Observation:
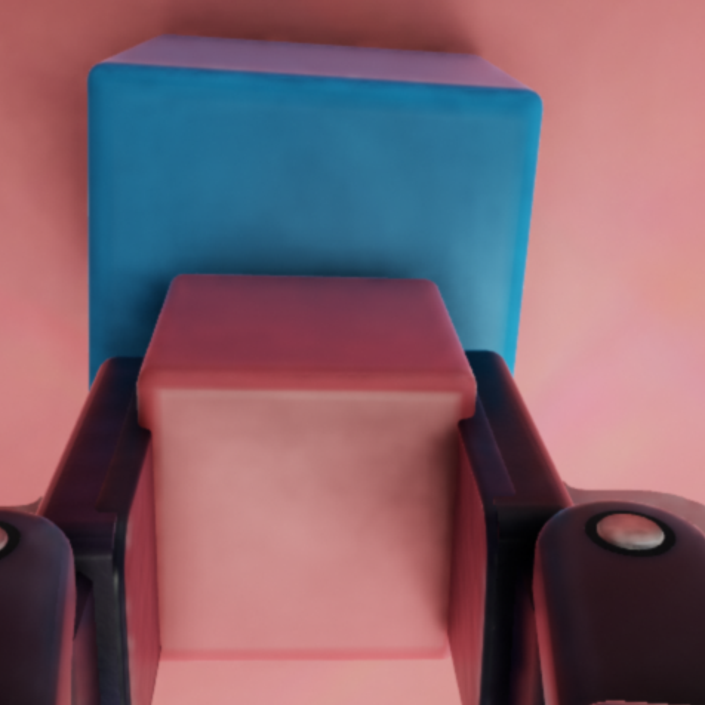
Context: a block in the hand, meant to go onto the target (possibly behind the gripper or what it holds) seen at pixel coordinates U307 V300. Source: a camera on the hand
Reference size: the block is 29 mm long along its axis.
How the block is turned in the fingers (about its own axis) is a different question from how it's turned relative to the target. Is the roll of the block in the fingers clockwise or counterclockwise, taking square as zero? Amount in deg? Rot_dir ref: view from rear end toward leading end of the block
Clockwise, 1°

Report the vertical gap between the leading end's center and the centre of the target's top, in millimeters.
3 mm

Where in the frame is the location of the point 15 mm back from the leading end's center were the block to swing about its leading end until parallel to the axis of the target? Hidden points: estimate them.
(299, 451)

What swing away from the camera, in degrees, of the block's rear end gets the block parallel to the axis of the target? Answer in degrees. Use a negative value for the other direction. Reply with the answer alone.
-1

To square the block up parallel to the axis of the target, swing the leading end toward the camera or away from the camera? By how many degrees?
Away, 1°

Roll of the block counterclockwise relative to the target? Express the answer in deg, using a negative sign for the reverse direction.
+1

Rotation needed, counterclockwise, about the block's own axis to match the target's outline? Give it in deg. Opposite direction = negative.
-1

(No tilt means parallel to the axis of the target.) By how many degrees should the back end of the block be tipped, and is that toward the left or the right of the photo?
2°, toward the left.

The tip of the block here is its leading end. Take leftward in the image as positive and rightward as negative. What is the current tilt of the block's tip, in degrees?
2°

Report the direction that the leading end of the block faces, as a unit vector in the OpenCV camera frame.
[-0.07, -0.30, 0.95]

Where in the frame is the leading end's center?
(302, 394)

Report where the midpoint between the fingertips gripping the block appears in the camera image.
(304, 436)

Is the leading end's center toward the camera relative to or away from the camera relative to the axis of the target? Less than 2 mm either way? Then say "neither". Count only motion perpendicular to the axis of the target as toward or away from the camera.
Away

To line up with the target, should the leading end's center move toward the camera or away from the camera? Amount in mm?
Toward, 10 mm

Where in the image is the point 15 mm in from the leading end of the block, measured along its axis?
(303, 454)
